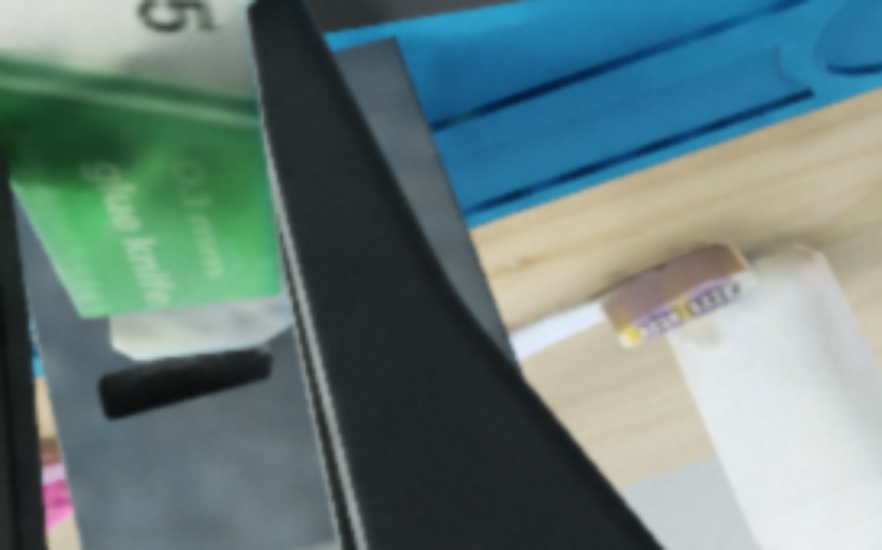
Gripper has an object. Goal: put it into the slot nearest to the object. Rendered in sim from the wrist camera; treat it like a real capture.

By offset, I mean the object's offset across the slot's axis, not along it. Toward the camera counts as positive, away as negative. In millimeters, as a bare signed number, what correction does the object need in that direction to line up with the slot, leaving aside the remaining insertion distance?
-6
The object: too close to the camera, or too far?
Too close
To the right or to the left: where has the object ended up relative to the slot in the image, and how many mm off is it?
To the right, 2 mm
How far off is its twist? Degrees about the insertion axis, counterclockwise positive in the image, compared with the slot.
-7
